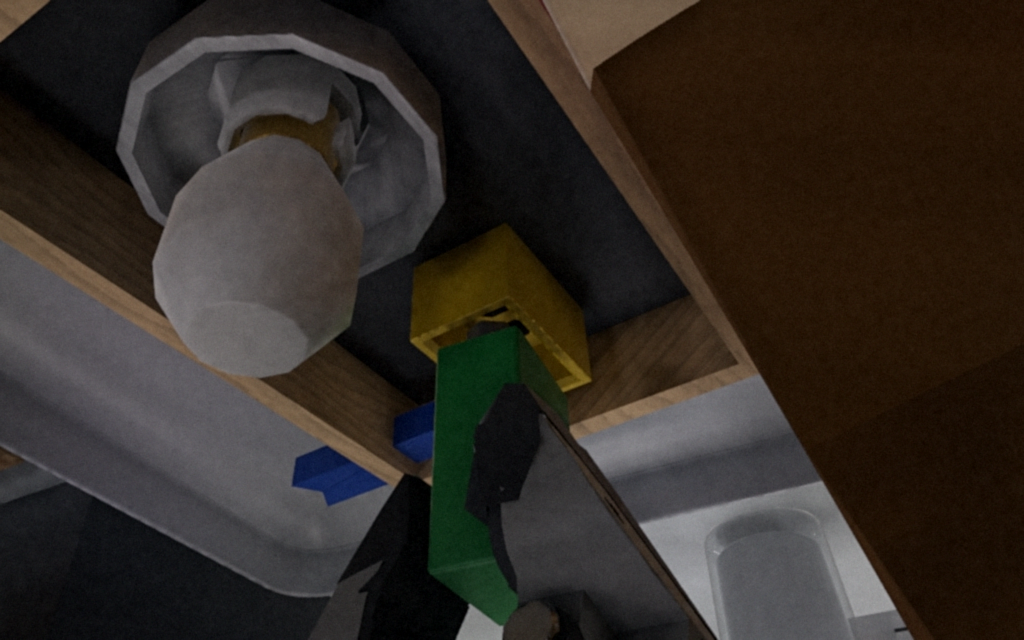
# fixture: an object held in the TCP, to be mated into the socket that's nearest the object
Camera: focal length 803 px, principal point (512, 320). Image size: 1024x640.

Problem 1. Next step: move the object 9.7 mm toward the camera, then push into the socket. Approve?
Not yet. That move goes the wrong way. Twist the object 8 degrees counterclockwise, as seen from its back end. Move the object 9.7 mm away from the camera. Then push it straight in.
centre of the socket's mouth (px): (504, 362)
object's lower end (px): (501, 347)
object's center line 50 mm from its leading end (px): (506, 560)
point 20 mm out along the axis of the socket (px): (507, 434)
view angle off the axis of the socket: 53 degrees
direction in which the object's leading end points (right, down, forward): [-0.03, -0.77, 0.64]
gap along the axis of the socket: 3.1 mm
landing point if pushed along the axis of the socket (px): (501, 336)
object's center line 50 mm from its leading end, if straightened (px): (510, 559)
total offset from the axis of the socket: 9.7 mm
